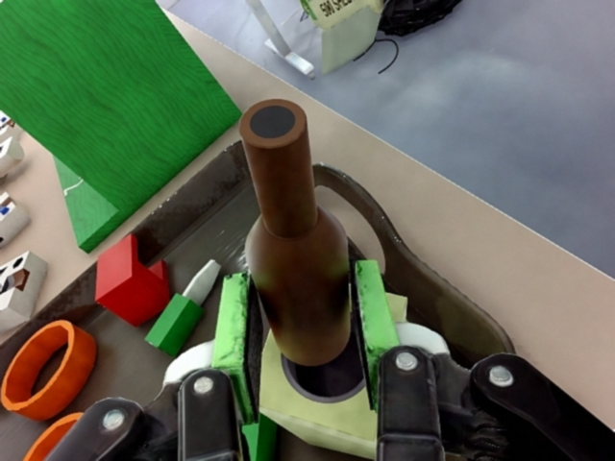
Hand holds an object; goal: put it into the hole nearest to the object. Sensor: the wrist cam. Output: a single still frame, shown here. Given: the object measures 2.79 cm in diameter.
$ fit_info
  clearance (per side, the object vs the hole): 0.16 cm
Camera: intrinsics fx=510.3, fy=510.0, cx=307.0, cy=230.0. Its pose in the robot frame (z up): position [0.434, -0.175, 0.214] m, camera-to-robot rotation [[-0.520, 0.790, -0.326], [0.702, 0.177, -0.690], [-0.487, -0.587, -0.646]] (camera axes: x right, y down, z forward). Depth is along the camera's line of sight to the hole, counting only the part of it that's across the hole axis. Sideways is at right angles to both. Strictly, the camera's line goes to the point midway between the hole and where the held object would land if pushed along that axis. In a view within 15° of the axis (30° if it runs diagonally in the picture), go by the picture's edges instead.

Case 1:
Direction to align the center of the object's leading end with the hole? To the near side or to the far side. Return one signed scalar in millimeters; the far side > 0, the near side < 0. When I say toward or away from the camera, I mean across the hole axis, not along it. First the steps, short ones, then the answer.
Leading end at [311, 328], hole at [328, 353]
Gap along the axis ≈ 6.5 mm
Pushed straight in, it lands at [314, 333]
Its miss has a component of 23.6 px to the far side
Scale that way ≈ 2.63 px/mm
Offset = 23.6 / 2.63 = 9.0 mm
=> -9.0
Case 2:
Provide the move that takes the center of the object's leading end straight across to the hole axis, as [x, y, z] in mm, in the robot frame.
[3.7, 7.6, -3.5]
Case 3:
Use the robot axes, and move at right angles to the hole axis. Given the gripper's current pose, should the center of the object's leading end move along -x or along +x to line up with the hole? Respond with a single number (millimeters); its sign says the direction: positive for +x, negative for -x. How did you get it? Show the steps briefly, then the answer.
Move right ≈ 1.7 mm, along [-0.82, 0.52, -0.24]
Move to the far side ≈ -9.0 mm, along [-0.57, -0.74, 0.35]
x: 1.7 × -0.82 + -9.0 × -0.57 = 3.7 mm
=> 3.7
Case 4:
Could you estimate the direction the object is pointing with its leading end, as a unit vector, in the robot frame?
[0.12, -0.42, -0.90]
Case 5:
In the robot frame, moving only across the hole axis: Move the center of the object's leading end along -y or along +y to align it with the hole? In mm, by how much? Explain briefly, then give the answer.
Move right ≈ 1.7 mm, along [-0.82, 0.52, -0.24]
Move to the far side ≈ -9.0 mm, along [-0.57, -0.74, 0.35]
y: 1.7 × 0.52 + -9.0 × -0.74 = 7.5 mm
=> +y, 7.5 mm
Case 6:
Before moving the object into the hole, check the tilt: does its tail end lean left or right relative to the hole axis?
right
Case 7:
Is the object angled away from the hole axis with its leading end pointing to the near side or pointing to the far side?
near side
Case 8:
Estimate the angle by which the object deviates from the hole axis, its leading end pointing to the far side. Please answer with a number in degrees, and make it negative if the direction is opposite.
-4
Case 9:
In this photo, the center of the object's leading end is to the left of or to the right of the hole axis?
left
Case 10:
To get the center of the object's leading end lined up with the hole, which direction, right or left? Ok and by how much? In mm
right, 1.7 mm
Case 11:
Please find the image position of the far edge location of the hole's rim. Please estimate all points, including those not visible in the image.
[311, 316]
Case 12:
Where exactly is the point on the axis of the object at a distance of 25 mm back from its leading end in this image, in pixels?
[306, 298]
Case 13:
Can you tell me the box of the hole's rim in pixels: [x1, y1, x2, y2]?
[286, 312, 371, 397]
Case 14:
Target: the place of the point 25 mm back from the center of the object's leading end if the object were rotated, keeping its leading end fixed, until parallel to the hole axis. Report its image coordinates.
[301, 306]
